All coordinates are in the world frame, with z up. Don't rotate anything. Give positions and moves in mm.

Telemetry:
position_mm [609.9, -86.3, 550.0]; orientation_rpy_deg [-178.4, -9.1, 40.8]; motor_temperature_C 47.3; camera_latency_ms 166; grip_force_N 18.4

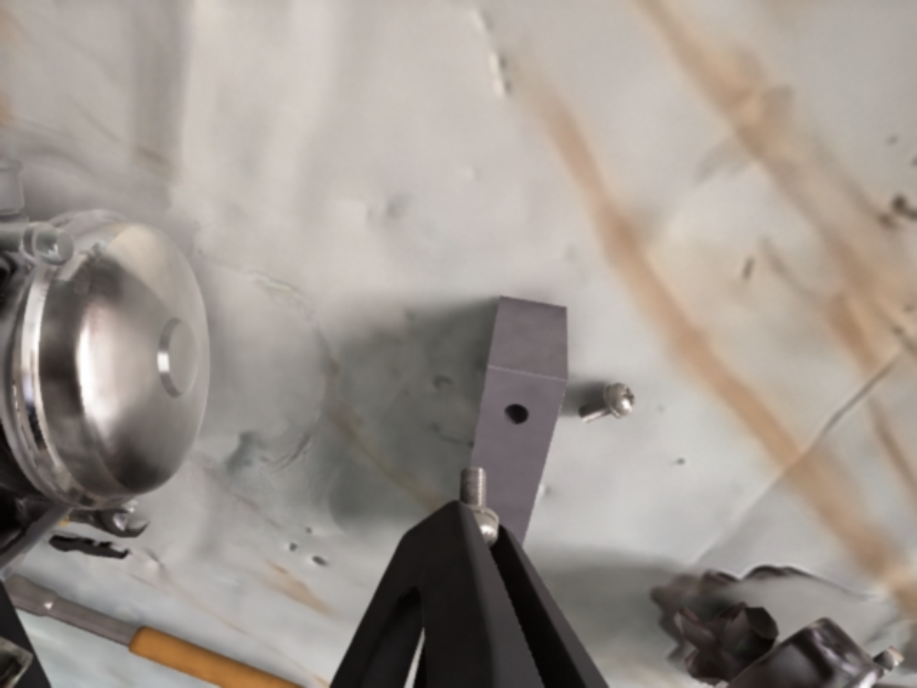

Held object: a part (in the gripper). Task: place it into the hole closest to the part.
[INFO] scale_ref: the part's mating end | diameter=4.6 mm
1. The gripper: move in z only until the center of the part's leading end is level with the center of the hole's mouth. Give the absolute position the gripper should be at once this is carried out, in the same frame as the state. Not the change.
[609.9, -86.3, 529.5]
